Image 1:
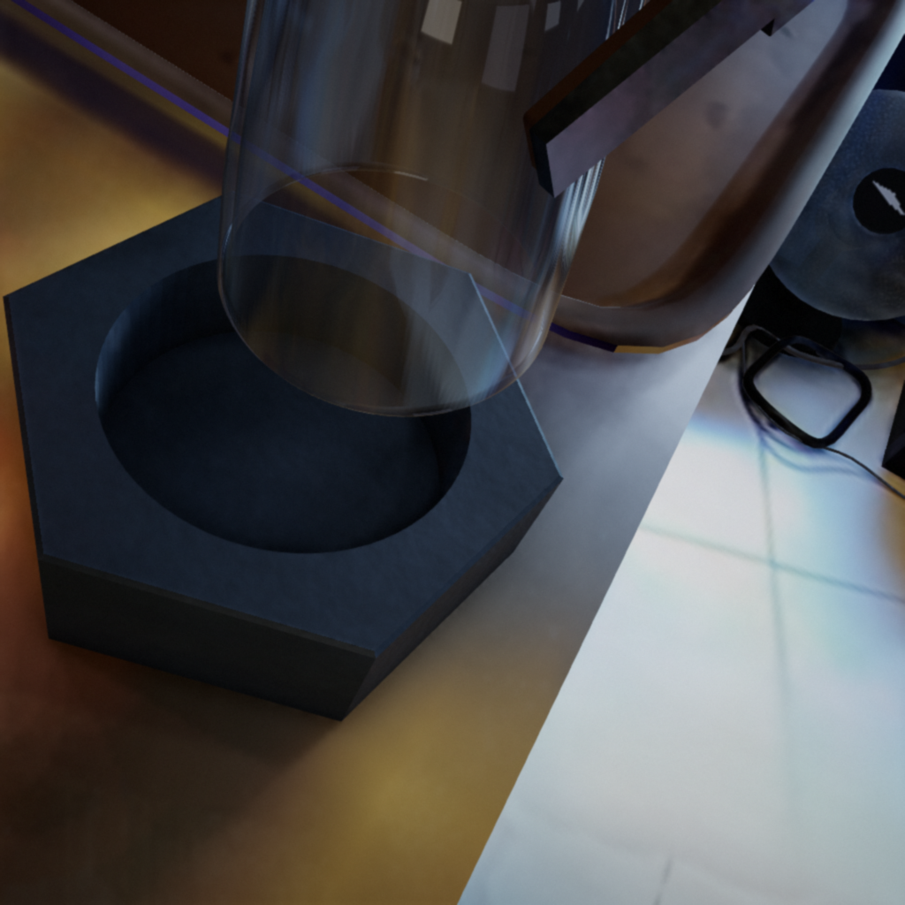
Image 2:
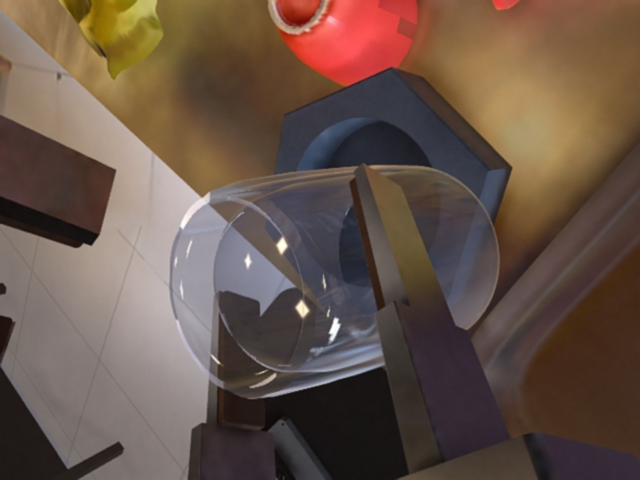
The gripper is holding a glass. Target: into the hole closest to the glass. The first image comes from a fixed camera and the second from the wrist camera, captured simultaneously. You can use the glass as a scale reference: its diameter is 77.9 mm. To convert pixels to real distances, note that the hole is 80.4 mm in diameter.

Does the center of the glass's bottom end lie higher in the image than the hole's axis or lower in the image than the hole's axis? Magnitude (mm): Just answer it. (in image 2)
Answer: 29 mm lower

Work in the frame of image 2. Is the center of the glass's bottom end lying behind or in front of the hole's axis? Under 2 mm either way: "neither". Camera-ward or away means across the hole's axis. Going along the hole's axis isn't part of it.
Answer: In front

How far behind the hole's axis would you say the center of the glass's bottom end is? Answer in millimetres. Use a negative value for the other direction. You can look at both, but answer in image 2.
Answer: -21

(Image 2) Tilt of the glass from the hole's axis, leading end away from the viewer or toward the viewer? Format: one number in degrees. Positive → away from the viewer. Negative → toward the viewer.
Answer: -1

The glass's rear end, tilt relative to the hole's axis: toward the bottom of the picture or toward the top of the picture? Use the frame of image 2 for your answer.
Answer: Up

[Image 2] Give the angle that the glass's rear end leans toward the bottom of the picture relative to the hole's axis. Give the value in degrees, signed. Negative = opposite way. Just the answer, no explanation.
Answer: -5

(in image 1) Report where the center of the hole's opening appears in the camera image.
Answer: [293, 389]

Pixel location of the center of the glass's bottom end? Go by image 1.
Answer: [388, 283]

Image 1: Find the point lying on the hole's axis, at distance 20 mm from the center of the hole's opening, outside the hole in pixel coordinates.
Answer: [308, 327]

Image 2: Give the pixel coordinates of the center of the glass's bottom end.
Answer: [409, 255]

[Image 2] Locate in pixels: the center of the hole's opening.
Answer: [358, 204]

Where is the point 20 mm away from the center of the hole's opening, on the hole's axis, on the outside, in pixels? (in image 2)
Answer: [336, 208]

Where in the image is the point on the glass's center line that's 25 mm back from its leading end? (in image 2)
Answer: [380, 261]

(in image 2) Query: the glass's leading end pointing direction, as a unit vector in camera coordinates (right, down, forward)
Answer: [0.60, -0.07, 0.80]

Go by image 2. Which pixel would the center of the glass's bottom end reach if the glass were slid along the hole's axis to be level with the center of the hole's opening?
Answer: [415, 253]

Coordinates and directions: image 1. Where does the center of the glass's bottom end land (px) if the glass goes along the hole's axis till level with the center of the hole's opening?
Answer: [382, 302]

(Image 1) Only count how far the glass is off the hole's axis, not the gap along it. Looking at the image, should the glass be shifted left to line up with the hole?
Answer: Yes

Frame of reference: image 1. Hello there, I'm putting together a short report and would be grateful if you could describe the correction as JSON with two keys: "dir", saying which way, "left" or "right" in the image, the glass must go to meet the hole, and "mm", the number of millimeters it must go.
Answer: {"dir": "left", "mm": 14}

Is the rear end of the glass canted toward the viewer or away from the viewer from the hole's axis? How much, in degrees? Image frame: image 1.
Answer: 3 degrees toward

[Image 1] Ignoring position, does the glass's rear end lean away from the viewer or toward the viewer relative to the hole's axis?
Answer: Toward

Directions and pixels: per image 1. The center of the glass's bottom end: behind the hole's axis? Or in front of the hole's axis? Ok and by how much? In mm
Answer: 33 mm behind

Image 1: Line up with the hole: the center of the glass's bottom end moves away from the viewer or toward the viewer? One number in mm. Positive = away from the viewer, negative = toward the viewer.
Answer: -33
